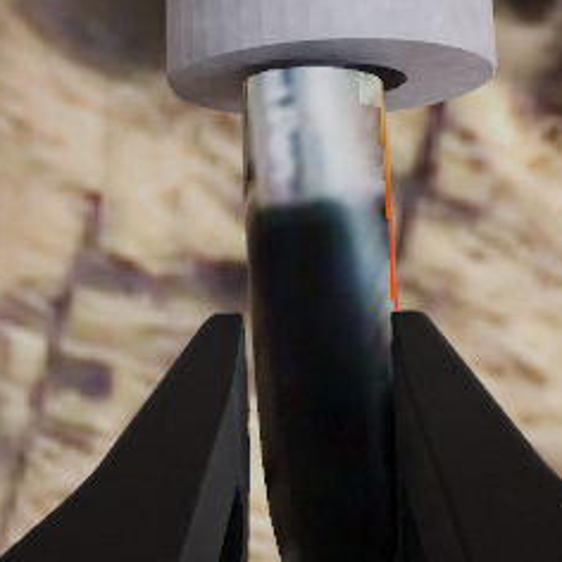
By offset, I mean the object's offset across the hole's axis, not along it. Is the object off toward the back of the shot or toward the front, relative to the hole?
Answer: Toward the front

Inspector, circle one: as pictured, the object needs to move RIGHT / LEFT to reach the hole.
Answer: Right

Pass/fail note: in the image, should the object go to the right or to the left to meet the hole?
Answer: To the right
